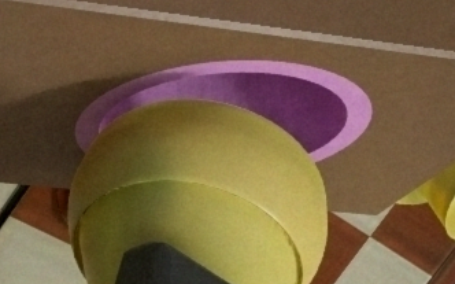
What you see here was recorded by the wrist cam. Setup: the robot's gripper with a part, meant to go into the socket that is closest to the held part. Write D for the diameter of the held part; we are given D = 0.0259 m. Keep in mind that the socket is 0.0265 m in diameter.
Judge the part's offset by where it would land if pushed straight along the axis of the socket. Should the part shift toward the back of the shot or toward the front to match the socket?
Toward the back

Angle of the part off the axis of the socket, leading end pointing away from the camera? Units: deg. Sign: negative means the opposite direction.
24

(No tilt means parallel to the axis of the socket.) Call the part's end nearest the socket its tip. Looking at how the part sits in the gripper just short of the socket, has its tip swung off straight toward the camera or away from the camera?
Its tip has swung 24° away from the camera.

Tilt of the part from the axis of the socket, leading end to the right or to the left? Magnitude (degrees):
right, 12°

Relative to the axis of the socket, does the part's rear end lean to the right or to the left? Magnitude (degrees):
left, 12°

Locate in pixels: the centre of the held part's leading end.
x=204, y=186

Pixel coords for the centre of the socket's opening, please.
x=222, y=127

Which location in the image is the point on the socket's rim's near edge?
x=219, y=73

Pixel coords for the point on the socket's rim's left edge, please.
x=99, y=137

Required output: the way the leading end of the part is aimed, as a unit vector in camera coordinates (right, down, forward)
[0.22, -0.74, 0.64]

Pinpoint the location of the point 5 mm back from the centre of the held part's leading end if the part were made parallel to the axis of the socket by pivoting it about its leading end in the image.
x=207, y=232

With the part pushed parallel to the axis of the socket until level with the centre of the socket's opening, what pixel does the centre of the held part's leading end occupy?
x=199, y=111
